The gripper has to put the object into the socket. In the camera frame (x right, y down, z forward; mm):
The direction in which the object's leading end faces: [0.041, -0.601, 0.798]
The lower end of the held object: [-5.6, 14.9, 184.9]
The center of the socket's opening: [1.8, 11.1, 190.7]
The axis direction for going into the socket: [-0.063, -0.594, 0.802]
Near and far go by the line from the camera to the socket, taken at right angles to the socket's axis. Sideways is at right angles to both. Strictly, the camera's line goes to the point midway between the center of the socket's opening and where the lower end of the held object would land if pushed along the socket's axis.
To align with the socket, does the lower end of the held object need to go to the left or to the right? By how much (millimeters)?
Right, 8 mm
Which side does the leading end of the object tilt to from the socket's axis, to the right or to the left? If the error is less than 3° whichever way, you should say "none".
Right
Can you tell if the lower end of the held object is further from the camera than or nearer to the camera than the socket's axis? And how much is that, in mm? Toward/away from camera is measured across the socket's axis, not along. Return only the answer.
Nearer, 1 mm
